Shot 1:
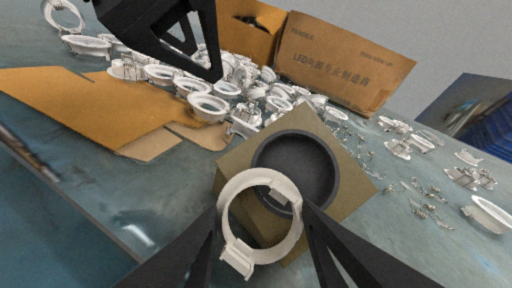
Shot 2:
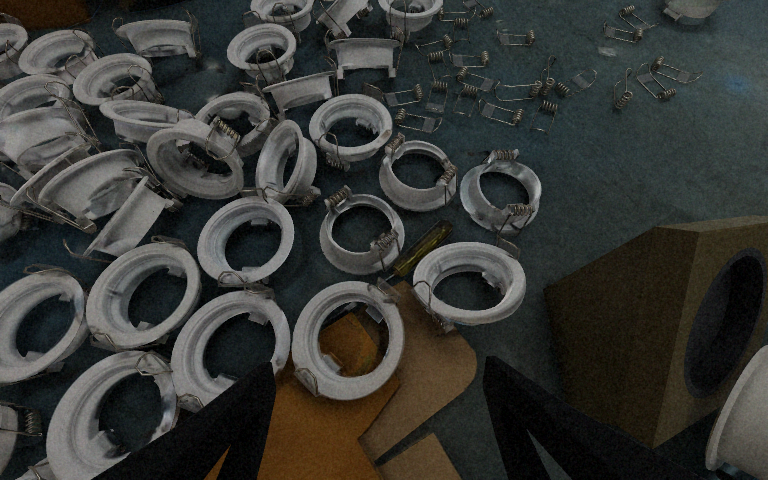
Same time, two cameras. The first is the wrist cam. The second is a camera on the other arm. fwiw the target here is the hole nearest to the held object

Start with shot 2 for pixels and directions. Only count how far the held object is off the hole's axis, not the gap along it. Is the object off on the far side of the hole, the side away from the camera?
Yes
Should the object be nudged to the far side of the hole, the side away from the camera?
No
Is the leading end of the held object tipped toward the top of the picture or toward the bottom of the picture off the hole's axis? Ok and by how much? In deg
up, 1°
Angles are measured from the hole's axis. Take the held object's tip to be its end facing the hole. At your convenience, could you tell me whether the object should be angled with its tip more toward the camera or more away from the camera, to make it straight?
Away
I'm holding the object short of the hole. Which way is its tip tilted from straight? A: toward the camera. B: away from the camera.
A
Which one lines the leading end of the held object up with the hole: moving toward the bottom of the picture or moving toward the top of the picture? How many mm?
up, 32.5 mm
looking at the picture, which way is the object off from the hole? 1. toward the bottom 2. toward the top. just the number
1
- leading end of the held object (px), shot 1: x=260, y=212
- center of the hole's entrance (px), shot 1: x=294, y=172
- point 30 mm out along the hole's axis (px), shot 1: x=307, y=170
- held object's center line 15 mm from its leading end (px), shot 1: x=260, y=220
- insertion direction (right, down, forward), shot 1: [-0.01, 0.20, 0.98]
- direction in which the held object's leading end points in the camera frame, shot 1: [0.00, 0.13, 0.99]
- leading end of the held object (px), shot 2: x=736, y=406
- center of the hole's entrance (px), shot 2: x=728, y=325
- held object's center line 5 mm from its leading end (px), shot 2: x=752, y=414
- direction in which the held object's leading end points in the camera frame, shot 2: [-0.46, -0.23, 0.86]
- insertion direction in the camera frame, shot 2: [-0.41, -0.19, 0.89]
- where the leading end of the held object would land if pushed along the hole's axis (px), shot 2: x=716, y=397
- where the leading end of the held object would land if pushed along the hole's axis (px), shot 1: x=259, y=210
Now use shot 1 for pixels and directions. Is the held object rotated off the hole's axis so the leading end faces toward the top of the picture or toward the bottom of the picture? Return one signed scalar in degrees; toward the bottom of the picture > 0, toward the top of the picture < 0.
-4
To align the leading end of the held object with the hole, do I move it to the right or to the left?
right
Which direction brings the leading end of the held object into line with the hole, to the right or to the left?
right
